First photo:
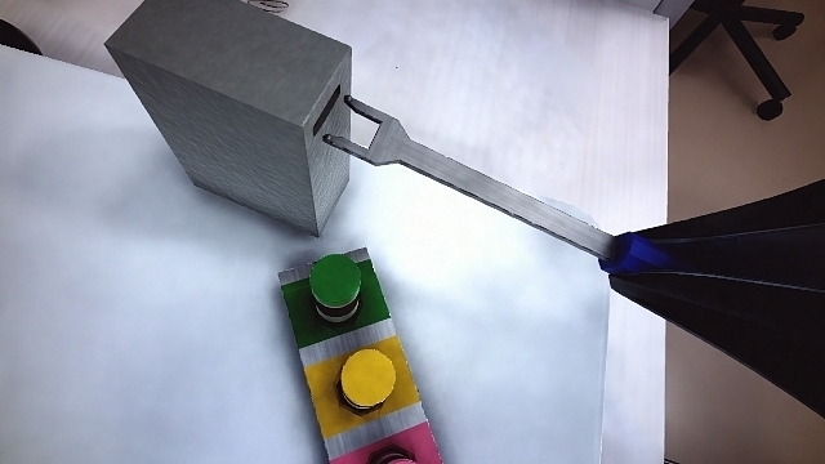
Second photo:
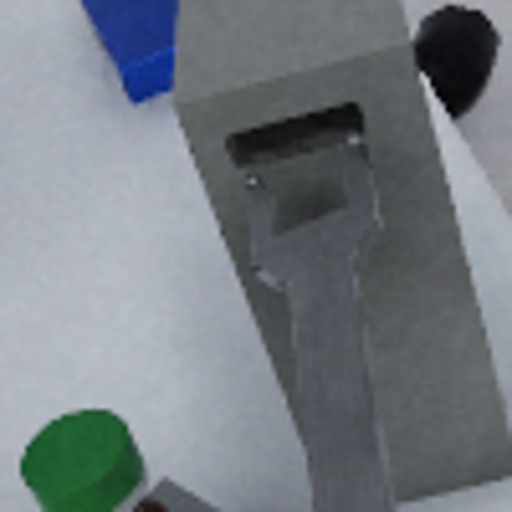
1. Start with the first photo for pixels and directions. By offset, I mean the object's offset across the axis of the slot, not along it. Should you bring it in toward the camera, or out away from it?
In toward the camera

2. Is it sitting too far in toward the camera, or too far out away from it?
Too far out away from it

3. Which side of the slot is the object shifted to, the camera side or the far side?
The far side, 2.1 mm.

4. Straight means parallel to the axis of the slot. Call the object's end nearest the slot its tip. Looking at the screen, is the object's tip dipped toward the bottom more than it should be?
No

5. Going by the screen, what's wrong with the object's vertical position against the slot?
It's low

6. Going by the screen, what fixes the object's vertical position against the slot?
Bring it higher

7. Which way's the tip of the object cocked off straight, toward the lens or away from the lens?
Toward

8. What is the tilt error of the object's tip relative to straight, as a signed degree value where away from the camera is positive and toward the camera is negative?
-5°

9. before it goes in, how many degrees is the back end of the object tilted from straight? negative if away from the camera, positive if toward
-5°
